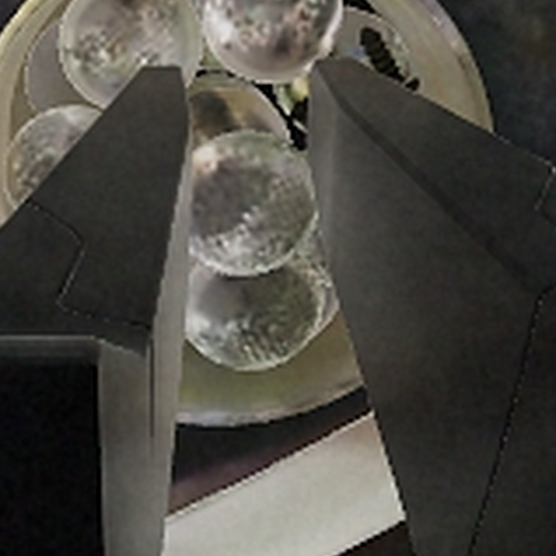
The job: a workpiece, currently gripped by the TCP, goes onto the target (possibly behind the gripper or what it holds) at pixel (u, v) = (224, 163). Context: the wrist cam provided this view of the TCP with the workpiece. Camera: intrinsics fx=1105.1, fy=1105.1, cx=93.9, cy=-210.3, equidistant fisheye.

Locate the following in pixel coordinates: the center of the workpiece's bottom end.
(243, 202)
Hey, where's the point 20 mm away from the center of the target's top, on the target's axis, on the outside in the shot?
(243, 210)
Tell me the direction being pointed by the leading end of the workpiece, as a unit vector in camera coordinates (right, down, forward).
[0.01, 0.12, 0.99]
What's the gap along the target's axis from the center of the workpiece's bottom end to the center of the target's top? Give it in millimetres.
Can't tell exactly from nearly end-on: roughly 0 to 9 mm. A side view would settle it.
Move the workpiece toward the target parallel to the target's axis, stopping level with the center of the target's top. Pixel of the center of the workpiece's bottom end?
(239, 192)
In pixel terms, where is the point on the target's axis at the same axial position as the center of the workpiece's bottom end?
(228, 172)
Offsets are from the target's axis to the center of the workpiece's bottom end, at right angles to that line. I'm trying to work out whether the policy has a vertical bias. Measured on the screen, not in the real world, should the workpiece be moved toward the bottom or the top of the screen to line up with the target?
Top
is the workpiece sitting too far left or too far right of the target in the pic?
too far right
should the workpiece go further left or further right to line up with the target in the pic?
further left
